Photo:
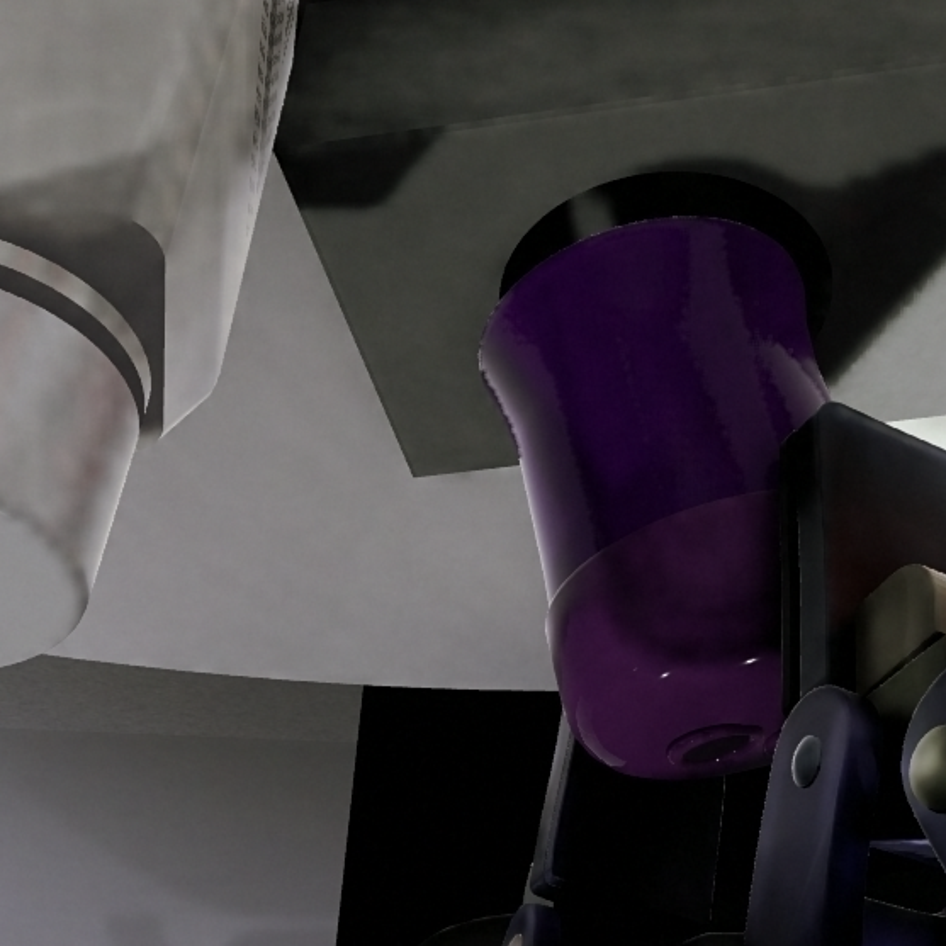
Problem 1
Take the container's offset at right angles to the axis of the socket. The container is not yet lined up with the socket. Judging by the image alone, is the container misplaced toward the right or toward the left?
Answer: Toward the left
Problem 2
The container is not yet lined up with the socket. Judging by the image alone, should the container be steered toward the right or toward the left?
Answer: Toward the right
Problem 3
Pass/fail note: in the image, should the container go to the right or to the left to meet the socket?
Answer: To the right
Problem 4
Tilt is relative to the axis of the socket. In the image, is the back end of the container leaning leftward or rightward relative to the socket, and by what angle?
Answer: Rightward, 11°
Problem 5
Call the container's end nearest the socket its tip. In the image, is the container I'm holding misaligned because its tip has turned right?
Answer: No
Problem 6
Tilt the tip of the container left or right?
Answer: Right
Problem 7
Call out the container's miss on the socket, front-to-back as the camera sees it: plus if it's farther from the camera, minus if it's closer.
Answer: -5.2 mm
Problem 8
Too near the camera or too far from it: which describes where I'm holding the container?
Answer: Too near the camera.
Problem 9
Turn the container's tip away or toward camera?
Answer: away
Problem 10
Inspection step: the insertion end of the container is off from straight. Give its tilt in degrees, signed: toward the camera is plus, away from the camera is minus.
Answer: 9°
